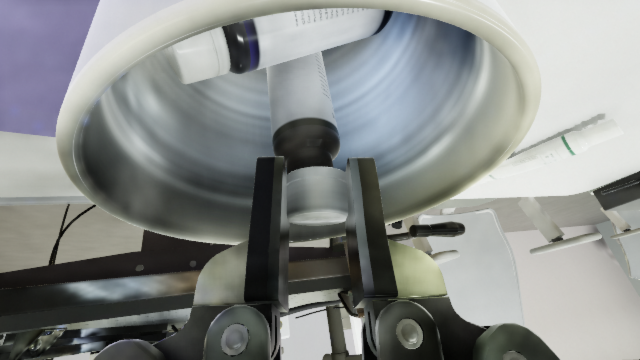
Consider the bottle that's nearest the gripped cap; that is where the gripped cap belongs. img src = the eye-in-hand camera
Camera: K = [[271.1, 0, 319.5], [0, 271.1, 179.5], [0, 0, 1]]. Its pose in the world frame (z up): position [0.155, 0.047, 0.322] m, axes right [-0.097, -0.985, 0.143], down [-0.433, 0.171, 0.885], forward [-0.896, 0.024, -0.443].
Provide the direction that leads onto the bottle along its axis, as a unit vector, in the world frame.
[0.00, 0.00, -1.00]
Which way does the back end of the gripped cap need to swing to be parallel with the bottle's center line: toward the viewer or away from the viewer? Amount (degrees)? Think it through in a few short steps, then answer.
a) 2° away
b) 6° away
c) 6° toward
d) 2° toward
If it were straight, the gripped cap would be seen about 63° from end-on
It's seen about 69° from end-on
Its back end leans 69 - 63 = 6° away from the viewer, so its leading end points toward the viewer
So: c
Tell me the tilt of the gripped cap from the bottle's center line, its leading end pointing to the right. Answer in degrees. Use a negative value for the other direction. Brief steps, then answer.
Leading end at (317, 179)
10 mm back along its center line: (317, 208)
If it were straight, that would be at (321, 207)
The difference has a component of 3.7 px to the left
At about 3.17 px/mm, that's 3.7 / 3.17 = 1.2 mm
Its back end leans asin(1.2 / 10) = 7° that way, so its leading end points to the right
So: 7
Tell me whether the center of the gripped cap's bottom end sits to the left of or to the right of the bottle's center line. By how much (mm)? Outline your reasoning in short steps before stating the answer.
Leading end at (317, 179), bottle at (310, 173)
Gap along the axis ≈ 3.5 mm
Pushed straight on, it lands at (315, 169)
Its miss has a component of 5.2 px to the right
Scale that way ≈ 2.95 px/mm
Offset = 5.2 / 2.95 = 1.8 mm
So: Right, 1.8 mm
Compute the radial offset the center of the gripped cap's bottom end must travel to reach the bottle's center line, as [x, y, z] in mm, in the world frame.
[-1.7, 1.9, 0.0]
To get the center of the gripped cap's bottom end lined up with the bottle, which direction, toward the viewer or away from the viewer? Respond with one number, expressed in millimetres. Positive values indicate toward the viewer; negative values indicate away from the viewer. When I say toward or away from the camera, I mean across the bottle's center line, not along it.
-1.7
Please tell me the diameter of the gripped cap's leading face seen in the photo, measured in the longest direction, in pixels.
65 px
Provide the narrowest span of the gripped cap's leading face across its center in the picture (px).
24 px
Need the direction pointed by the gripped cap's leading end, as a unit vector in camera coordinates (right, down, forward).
[-0.03, -0.93, 0.36]
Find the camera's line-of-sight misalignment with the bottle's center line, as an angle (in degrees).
62°
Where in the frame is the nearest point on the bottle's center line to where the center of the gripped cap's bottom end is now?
(312, 182)
